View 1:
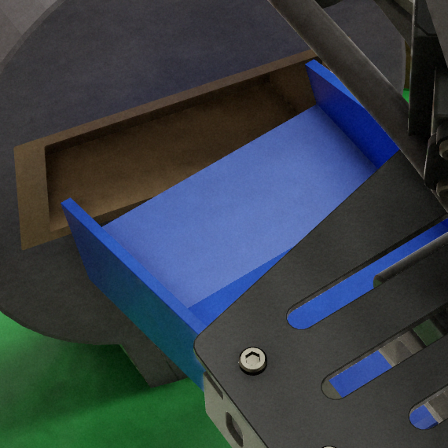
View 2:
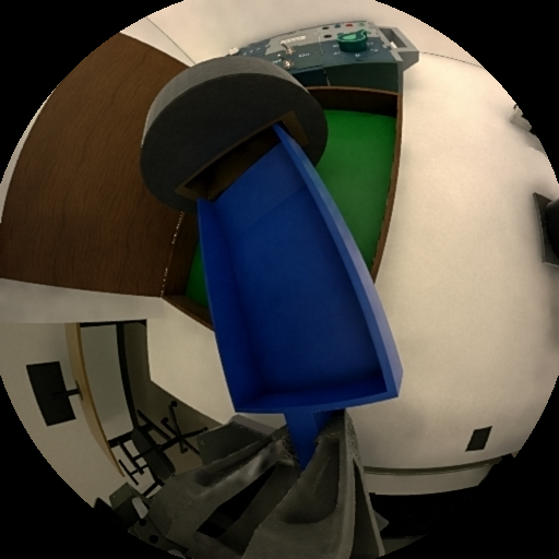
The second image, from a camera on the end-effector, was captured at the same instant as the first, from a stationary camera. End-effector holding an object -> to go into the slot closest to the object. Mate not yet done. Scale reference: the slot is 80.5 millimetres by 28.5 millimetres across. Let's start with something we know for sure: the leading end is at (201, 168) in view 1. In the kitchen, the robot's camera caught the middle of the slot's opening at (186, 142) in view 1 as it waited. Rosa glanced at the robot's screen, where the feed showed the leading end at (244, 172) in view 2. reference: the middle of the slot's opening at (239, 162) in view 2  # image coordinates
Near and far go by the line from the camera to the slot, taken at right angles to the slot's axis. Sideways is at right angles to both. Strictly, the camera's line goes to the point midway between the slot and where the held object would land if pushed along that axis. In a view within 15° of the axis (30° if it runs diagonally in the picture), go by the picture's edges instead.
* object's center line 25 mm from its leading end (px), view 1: (249, 209)
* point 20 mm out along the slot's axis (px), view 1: (222, 185)
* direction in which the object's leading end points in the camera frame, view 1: [-0.45, -0.44, 0.77]
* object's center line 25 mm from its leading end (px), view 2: (251, 196)
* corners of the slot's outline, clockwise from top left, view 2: (183, 186), (282, 119), (297, 145), (209, 199)
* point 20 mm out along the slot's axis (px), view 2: (245, 183)
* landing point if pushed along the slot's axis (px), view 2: (242, 165)
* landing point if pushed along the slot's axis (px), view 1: (189, 153)

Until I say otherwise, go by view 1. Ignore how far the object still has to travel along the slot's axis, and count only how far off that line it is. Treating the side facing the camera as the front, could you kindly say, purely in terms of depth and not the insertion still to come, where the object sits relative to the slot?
Behind it

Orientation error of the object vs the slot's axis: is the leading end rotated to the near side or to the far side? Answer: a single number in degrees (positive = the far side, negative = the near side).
+7

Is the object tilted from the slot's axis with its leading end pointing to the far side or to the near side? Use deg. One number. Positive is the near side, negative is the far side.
-7

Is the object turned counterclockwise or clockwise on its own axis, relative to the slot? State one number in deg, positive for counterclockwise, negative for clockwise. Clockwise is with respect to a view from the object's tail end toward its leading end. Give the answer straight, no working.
+11

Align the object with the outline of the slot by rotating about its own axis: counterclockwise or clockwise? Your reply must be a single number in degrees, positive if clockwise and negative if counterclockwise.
+11

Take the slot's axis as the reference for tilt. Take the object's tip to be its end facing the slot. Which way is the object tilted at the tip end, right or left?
Left

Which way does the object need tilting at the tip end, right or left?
Right
